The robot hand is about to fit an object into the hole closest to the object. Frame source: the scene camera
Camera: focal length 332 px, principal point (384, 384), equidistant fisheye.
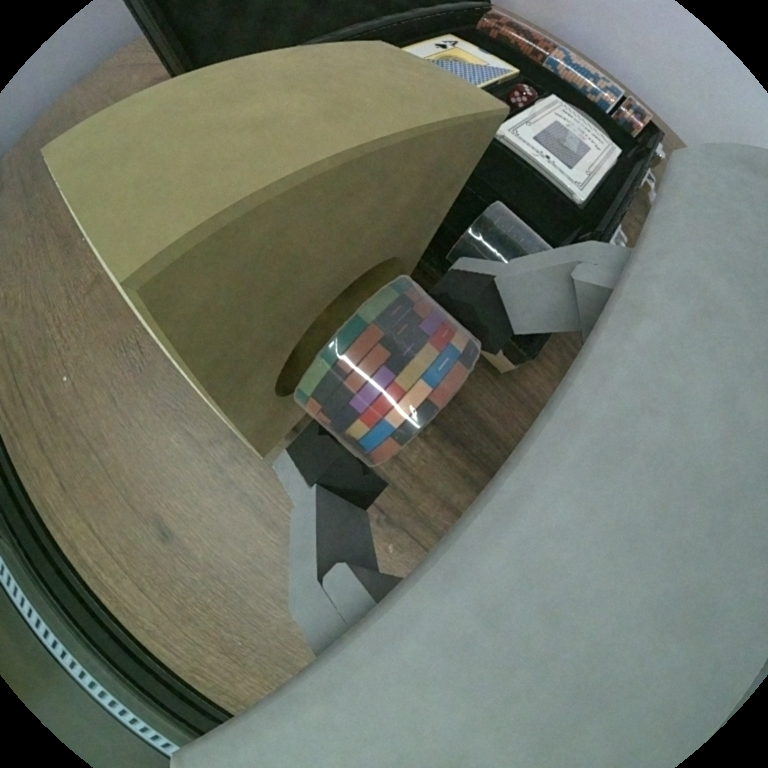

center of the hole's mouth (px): (341, 329)
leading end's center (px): (349, 336)
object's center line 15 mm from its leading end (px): (394, 377)
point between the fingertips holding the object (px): (381, 368)
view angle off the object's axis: 82 degrees
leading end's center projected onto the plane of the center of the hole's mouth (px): (344, 332)
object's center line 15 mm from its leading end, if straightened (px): (394, 377)
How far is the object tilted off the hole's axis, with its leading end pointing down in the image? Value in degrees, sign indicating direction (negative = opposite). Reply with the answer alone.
0
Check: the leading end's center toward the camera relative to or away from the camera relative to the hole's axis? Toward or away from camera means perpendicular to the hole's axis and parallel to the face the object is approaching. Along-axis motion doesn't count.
away
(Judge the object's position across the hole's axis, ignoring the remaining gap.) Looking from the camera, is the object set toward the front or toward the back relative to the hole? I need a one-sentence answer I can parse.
It is set toward the back.
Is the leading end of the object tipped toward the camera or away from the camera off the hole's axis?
toward
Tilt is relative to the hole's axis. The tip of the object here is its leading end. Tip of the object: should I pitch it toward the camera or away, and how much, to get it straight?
Away, 2°
